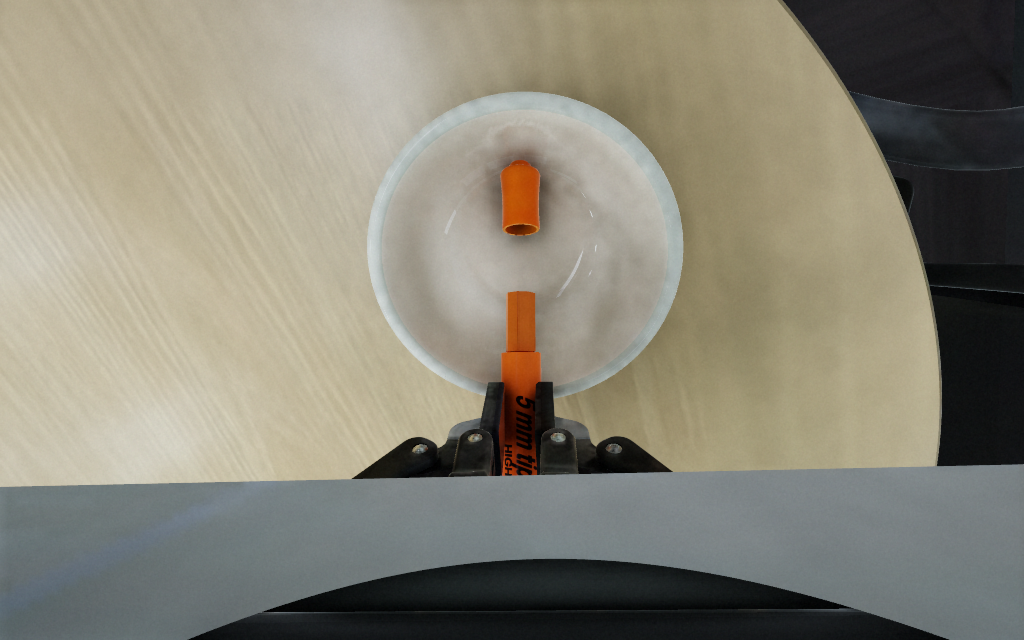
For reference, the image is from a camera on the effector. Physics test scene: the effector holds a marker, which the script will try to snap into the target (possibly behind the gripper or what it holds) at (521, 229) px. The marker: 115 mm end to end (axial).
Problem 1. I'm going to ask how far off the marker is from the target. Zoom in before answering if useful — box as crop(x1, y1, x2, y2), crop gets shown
crop(410, 110, 630, 330)
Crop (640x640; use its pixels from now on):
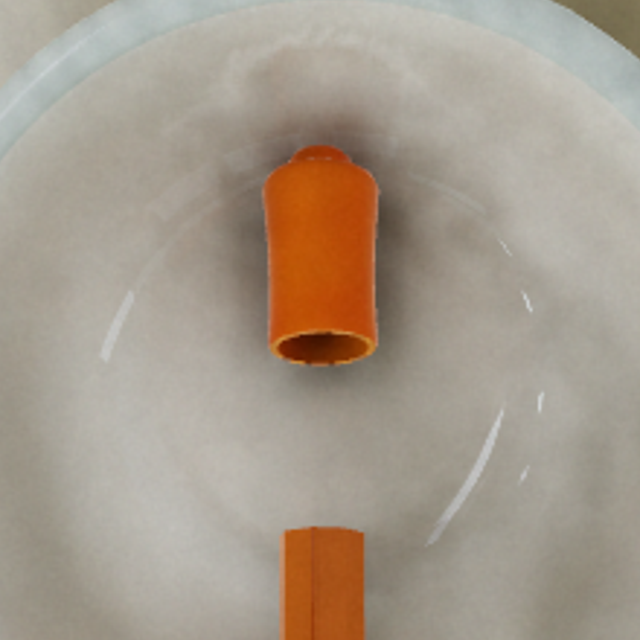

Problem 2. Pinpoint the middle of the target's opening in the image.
(323, 348)

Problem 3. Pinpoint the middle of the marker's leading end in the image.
(321, 534)

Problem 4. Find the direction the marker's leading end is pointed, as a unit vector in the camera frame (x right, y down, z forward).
[0.00, -0.99, 0.13]

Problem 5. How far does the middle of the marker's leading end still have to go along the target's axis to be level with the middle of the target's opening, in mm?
31 mm

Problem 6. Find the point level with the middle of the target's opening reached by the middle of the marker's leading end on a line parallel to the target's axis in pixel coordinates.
(319, 344)

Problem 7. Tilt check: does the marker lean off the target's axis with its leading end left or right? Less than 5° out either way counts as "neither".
neither

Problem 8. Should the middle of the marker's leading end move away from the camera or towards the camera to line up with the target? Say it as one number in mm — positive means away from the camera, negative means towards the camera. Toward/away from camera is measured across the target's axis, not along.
2

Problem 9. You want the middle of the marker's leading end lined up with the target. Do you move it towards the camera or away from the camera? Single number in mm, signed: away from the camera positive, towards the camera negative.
2

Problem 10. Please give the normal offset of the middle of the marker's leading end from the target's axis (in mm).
2 mm
